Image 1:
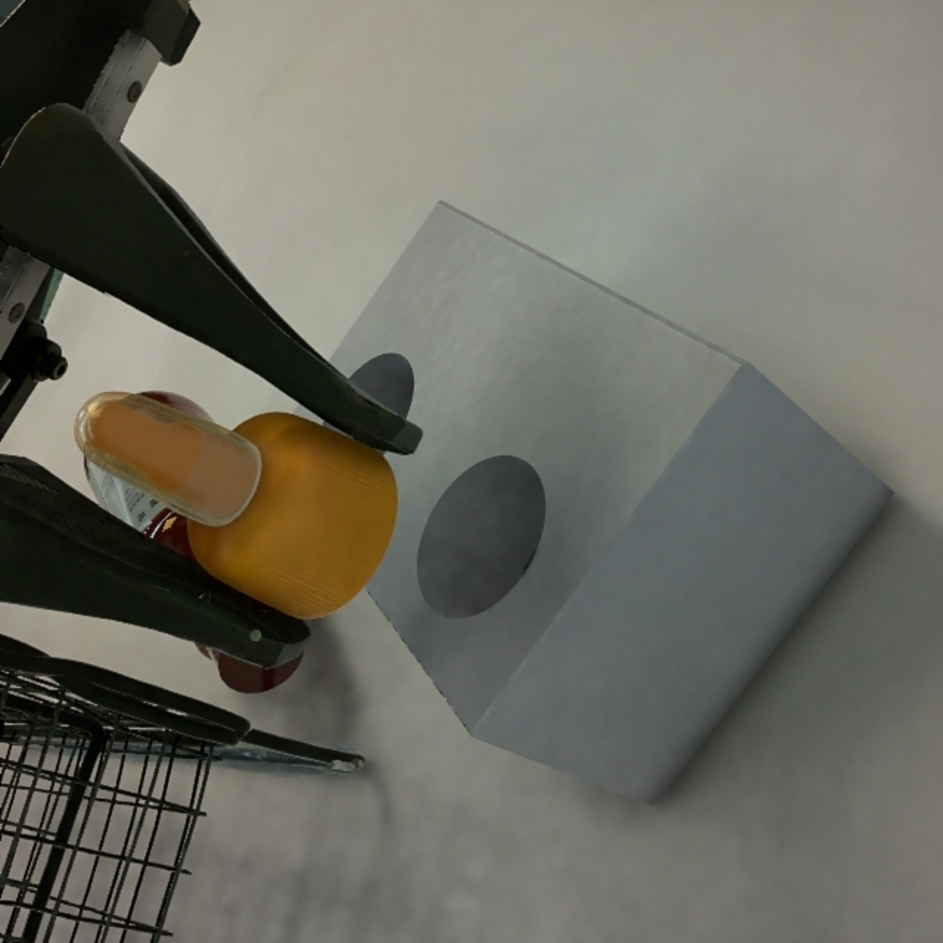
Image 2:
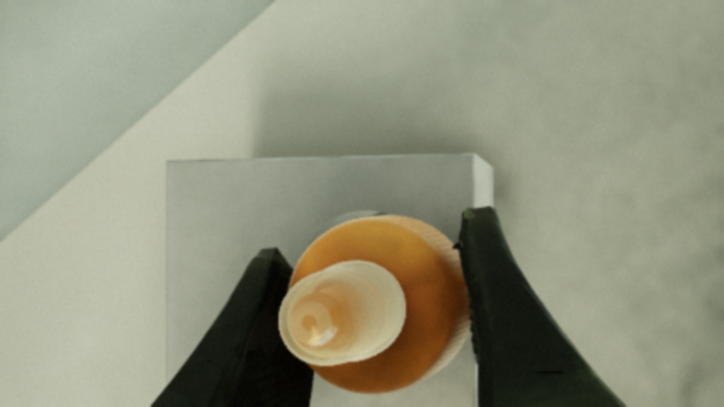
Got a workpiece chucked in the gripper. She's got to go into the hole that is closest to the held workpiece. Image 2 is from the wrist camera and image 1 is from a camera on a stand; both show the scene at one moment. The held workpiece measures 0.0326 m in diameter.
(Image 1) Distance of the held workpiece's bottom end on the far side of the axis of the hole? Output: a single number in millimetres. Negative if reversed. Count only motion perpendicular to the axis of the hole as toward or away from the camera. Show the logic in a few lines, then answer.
Image 1: leading end at (331, 531), hole at (478, 534)
Image 2: leading end at (390, 299), hole at (365, 281)
Let g be the gap along the axis, d the offset away from image 1's camera, and s the offset downward in image 1
s ≈ 11.8 mm
In image 1 it looks 23.0 mm out along the axis: 0.78 g + 0.63 d - 0.02 s = 23.0
In image 2 it looks 4.9 mm across the axis (down is positive): 0.99 d + 0.12 s = 4.9
Solving: g = 26.9 mm, d = 3.5 mm
=> +3.5

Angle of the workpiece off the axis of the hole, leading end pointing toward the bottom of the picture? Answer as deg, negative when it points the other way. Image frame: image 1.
0

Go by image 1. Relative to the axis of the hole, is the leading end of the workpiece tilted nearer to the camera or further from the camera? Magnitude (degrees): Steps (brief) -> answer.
If it were straight, the workpiece would be seen about 58° from end-on
It's seen about 53° from end-on
Its back end leans 58 - 53 = 5° nearer to the camera, so its leading end points further from the camera
=> 5° further

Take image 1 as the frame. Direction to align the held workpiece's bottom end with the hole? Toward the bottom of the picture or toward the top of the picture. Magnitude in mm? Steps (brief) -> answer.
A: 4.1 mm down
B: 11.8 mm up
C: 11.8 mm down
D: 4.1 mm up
Leading end at (331, 531), hole at (478, 534)
Gap along the axis ≈ 27.2 mm
Pushed straight in, it lands at (439, 584)
Its miss has a component of 61.6 px toward the bottom of the picture
Scale that way ≈ 5.24 px/mm
Offset = 61.6 / 5.24 = 11.8 mm
=> B
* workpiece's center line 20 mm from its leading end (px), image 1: (244, 489)
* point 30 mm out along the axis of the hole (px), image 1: (360, 470)
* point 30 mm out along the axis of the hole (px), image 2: (326, 295)
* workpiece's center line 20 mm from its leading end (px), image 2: (363, 302)
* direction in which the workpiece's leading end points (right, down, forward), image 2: [0.27, 0.10, 0.96]
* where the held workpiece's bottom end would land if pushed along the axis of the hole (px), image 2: (416, 285)
